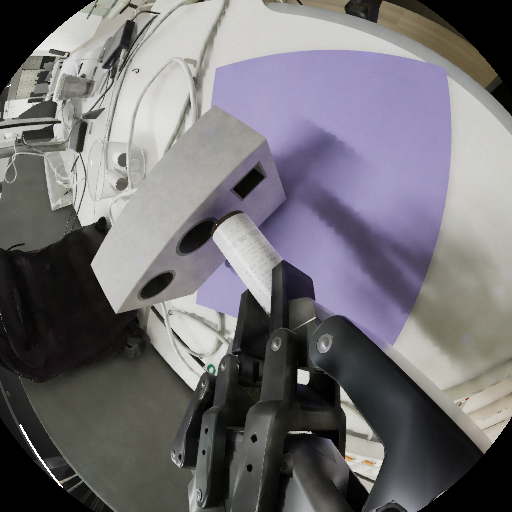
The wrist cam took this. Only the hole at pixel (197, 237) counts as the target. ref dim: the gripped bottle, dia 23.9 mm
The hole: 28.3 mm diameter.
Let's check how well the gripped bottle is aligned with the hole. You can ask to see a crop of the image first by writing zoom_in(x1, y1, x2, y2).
zoom_in(130, 130, 290, 290)
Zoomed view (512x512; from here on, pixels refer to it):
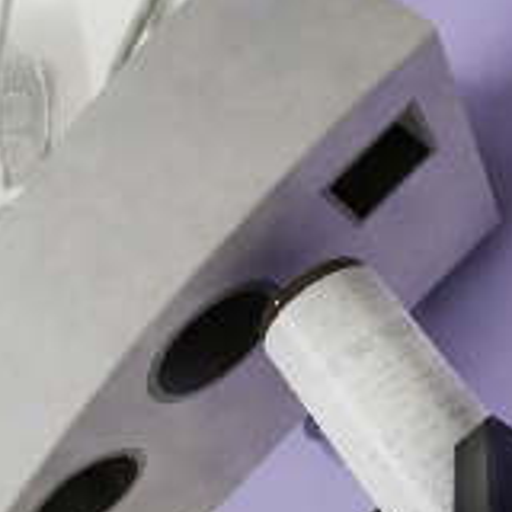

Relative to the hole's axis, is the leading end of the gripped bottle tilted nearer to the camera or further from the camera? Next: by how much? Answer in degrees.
2° further

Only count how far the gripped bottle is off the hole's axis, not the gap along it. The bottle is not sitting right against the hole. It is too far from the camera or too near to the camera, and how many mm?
Too near to the camera, by 6.8 mm.

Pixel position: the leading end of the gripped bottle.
[310, 297]

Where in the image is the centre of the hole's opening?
[217, 344]

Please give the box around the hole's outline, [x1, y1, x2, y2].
[156, 289, 273, 395]

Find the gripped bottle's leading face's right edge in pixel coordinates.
[362, 260]

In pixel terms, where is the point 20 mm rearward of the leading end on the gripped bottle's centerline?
[374, 382]

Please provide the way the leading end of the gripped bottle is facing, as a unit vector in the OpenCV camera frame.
[-0.59, -0.77, 0.22]

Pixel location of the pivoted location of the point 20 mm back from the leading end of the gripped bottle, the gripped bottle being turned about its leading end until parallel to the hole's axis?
[383, 376]

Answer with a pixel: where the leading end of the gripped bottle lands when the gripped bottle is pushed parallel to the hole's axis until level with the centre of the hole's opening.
[280, 266]
